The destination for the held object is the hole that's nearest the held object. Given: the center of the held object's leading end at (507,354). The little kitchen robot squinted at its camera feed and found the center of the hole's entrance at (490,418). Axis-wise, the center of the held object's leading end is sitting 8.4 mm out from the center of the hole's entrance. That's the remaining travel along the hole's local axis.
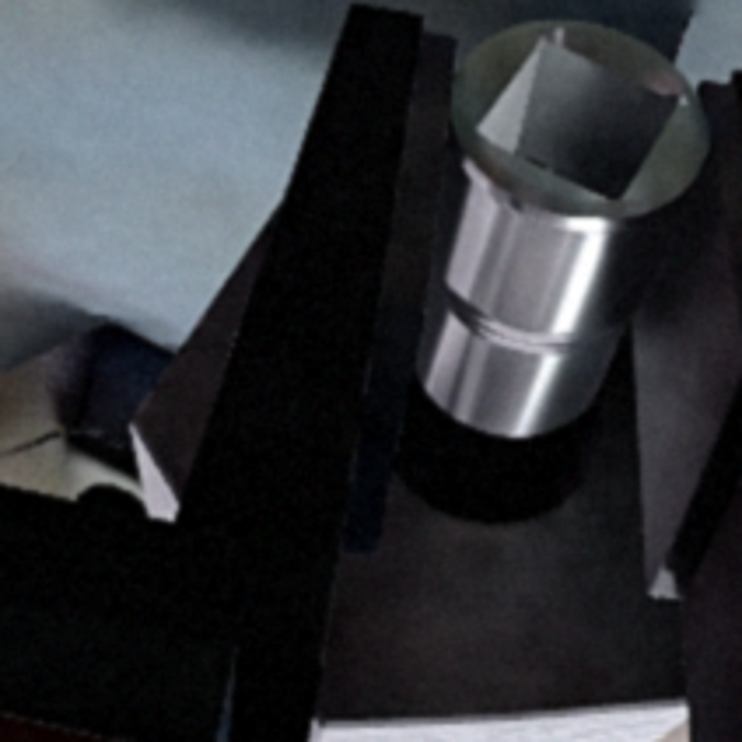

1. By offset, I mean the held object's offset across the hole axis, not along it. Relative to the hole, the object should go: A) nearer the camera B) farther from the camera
A

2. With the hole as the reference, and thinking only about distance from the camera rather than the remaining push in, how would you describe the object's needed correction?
Closer to the camera

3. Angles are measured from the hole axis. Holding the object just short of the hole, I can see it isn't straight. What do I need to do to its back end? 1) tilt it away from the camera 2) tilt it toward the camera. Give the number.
2

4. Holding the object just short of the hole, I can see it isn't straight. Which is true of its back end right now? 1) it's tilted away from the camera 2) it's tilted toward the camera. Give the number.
1
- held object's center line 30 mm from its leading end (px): (563,171)
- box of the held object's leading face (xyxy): [411, 275, 603, 439]
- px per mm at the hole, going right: 9.5
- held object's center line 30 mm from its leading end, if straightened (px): (563,193)
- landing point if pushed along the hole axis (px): (495,389)
